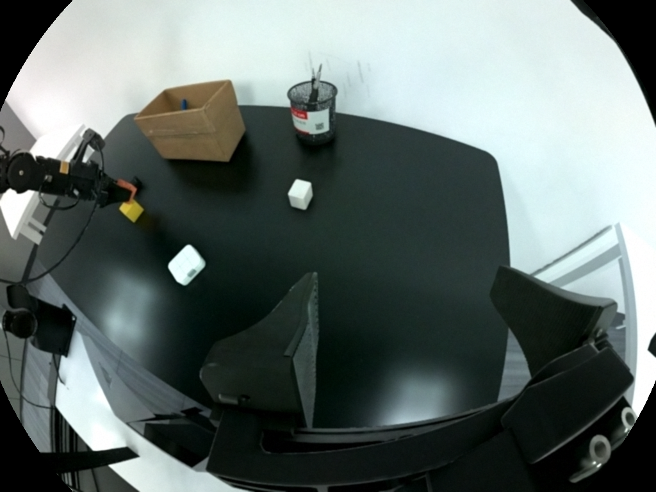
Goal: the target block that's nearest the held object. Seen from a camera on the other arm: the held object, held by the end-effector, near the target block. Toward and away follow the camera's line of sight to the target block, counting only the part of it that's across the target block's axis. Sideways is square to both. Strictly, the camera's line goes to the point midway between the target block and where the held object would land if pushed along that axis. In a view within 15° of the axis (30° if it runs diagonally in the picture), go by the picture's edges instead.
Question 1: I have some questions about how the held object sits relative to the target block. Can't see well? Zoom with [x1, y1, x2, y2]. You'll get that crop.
[90, 150, 190, 250]
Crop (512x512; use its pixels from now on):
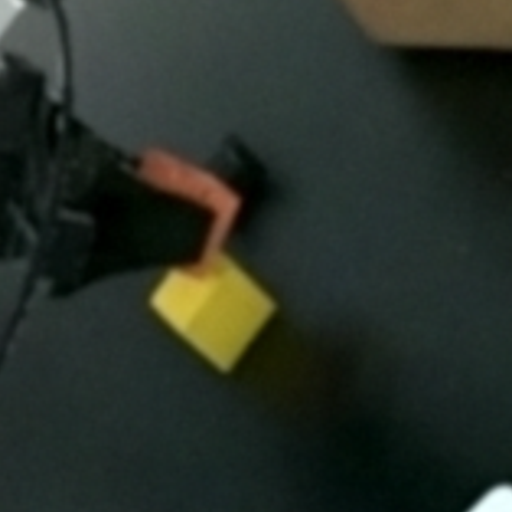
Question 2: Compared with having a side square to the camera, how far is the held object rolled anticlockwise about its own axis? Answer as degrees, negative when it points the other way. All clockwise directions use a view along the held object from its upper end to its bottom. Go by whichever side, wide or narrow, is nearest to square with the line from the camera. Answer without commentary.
-9
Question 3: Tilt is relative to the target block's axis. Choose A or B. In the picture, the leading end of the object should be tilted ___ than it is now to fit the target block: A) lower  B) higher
A
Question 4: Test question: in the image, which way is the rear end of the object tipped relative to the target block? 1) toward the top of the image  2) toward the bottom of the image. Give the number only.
2
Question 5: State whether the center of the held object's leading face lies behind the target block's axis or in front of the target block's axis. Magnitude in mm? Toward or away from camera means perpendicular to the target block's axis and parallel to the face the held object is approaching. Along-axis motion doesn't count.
Can't tell exactly from this view: probably between 5.0 mm in front and 6.0 mm behind. I'd look again from closer, or from another side.
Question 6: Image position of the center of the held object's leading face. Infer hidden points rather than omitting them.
(206, 227)
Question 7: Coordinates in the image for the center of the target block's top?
(190, 282)
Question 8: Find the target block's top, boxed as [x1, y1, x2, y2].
[149, 233, 234, 333]
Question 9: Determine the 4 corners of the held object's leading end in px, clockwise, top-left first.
(210, 174), (241, 199), (204, 283), (175, 255)
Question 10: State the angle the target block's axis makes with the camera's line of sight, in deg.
58°
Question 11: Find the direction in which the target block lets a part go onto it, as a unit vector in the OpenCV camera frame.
[0.02, 0.42, 0.91]
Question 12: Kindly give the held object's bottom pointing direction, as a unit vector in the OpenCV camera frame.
[0.18, 0.14, 0.97]
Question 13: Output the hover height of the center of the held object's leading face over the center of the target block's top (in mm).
11.7 mm
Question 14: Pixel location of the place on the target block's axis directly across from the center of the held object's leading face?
(173, 265)
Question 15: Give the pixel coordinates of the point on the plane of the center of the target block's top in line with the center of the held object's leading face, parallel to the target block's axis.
(223, 244)
